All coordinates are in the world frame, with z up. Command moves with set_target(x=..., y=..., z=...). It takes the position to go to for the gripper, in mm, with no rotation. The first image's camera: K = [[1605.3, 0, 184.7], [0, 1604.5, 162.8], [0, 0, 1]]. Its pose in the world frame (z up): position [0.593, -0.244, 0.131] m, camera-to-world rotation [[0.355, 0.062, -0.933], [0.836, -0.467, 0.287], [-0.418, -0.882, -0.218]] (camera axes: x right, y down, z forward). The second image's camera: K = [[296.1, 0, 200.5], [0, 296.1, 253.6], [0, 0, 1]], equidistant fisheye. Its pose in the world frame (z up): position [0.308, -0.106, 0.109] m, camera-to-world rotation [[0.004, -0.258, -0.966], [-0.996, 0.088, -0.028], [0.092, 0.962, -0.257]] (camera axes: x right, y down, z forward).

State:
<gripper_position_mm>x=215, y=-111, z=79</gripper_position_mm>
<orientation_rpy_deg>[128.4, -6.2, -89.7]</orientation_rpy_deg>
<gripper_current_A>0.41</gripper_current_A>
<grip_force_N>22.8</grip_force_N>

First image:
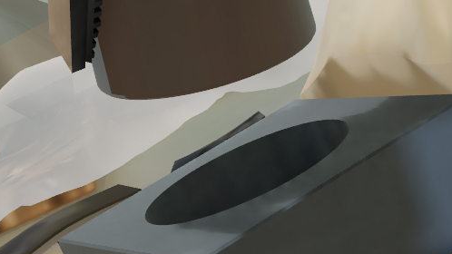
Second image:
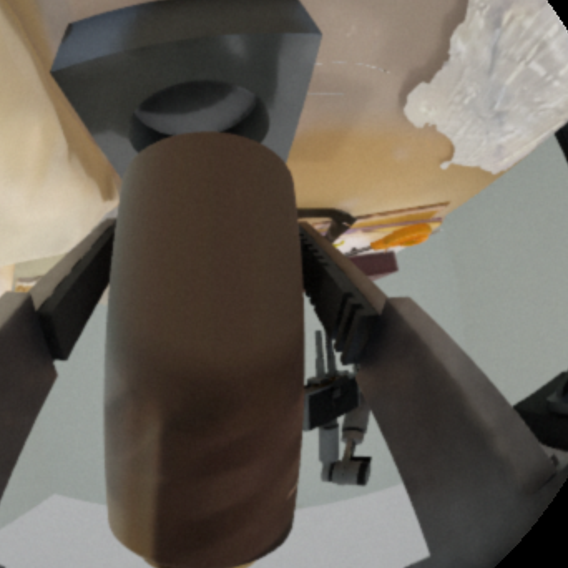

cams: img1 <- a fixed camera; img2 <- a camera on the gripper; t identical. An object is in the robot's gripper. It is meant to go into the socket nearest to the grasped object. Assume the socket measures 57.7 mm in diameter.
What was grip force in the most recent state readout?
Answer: 22.8 N
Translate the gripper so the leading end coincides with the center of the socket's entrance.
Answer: set_target(x=206, y=-111, z=47)
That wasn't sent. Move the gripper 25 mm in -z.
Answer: set_target(x=215, y=-111, z=54)
